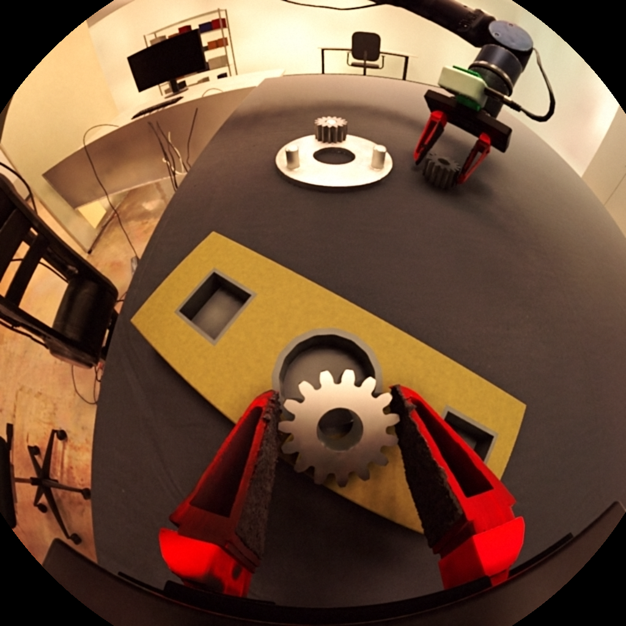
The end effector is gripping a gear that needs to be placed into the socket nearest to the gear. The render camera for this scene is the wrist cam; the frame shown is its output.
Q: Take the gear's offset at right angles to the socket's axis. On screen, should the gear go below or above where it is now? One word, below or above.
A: above

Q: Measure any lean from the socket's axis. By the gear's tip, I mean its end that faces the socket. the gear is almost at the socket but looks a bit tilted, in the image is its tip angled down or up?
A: its tip is angled up.

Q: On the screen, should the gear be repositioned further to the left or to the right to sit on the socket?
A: It should be repositioned further to the left.

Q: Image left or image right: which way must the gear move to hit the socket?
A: Image left

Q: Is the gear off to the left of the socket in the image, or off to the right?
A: It's off to the right.
